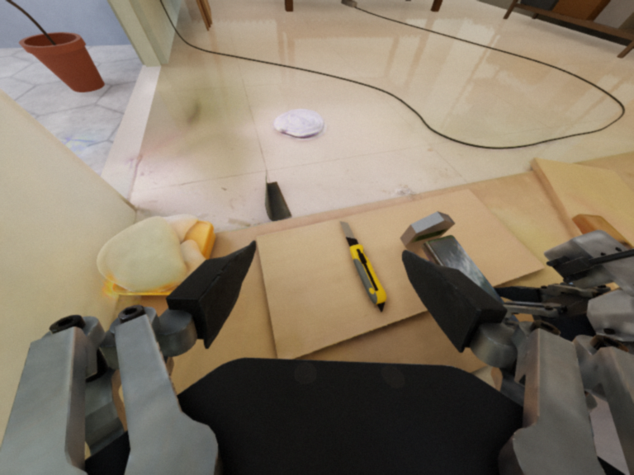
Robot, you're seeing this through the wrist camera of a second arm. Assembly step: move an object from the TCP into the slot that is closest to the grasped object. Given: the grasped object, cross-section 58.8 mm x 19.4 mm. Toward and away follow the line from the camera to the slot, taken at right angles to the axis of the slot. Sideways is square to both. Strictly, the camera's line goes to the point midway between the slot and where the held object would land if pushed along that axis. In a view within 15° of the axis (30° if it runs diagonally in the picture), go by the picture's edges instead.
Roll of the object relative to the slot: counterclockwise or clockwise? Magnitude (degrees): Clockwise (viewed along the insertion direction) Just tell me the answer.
Clockwise, 1°

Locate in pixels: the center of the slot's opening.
(429, 235)

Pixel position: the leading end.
(436, 240)

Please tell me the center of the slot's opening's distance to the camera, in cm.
42.1 cm

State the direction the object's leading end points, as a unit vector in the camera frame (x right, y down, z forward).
[-0.30, -0.83, 0.48]

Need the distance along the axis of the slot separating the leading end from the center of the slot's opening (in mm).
14.5 mm

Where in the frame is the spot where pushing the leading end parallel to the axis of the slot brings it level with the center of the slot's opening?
(431, 233)

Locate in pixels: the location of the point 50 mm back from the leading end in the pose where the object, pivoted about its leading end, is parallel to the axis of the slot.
(453, 264)
